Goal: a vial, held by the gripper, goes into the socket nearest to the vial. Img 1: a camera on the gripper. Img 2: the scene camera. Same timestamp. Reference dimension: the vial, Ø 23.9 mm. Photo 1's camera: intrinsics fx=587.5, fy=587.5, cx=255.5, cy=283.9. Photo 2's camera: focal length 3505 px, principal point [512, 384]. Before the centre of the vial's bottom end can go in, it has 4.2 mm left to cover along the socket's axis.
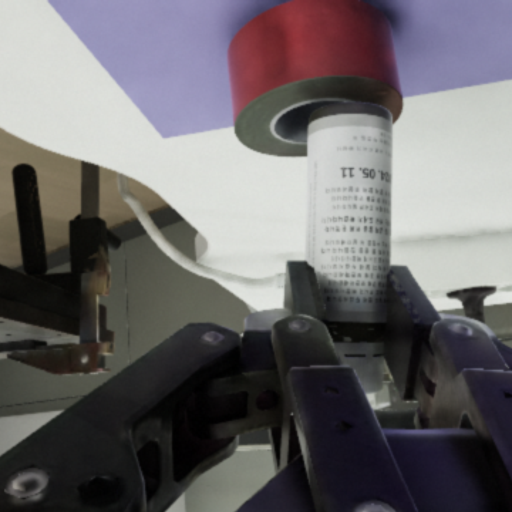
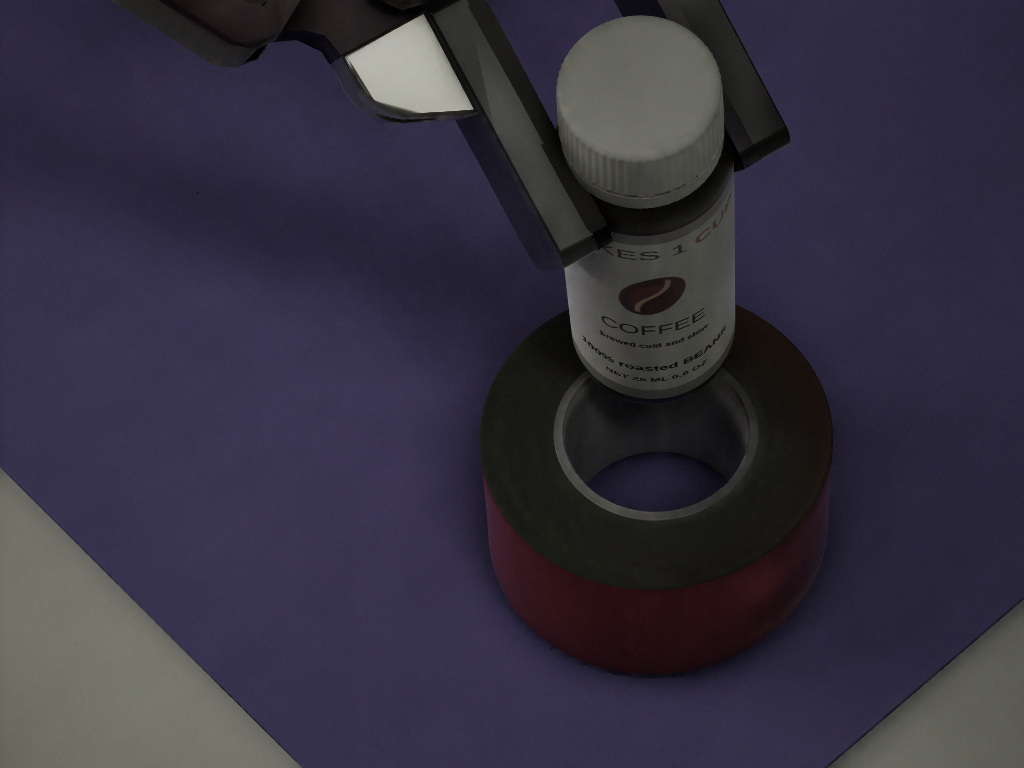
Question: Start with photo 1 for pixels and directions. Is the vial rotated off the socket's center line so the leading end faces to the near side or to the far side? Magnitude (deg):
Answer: near side, 8°

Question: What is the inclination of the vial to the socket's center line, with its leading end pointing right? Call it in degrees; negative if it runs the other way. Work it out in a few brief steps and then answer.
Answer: Leading end at [350, 114]
50 mm back along its center line: [346, 289]
If it were straight, that would be at [372, 285]
The difference has a component of 26.0 px left
At about 3.68 px/mm, that's 26.0 / 3.68 = 7.1 mm
Its back end leans asin(7.1 / 50) = 8° that way, so its leading end points right
Final answer: 8

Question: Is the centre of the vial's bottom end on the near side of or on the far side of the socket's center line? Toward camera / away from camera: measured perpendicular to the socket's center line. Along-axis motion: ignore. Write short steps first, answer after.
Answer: Photo 1: leading end at [350, 114], socket at [318, 122]
Photo 2: leading end at [653, 333], socket at [656, 431]
Let g be the gap along the axis, d the offset away from photo 1's camera, and s the offset to the right in photo 1
s ≈ 9.6 mm
In photo 1 it looks -1.0 mm out along the axis: 0.9 g + 0.43 d - 0.01 s = -1.0
In photo 2 it looks 14.4 mm out along the axis: 0.55 g - 0.62 d + 0.56 s = 14.4
Solving: g = 4.2 mm, d = -10.8 mm
Final answer: near side

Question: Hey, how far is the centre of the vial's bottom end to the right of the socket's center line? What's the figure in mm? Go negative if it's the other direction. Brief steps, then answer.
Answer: Leading end at [350, 114], socket at [318, 122]
Gap along the axis ≈ 4.2 mm
Pushed straight in, it lands at [348, 100]
Its miss has a component of 32.8 px right
Scale that way ≈ 3.41 px/mm
Offset = 32.8 / 3.41 = 9.6 mm
Final answer: 9.6
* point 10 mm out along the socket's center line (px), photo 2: [655, 393]
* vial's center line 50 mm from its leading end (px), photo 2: [644, 183]
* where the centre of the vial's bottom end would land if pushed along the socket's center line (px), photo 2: [654, 349]

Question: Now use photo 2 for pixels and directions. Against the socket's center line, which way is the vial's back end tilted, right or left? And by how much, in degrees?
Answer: left, 1°

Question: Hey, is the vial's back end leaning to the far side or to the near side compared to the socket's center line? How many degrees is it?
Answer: near side, 11°
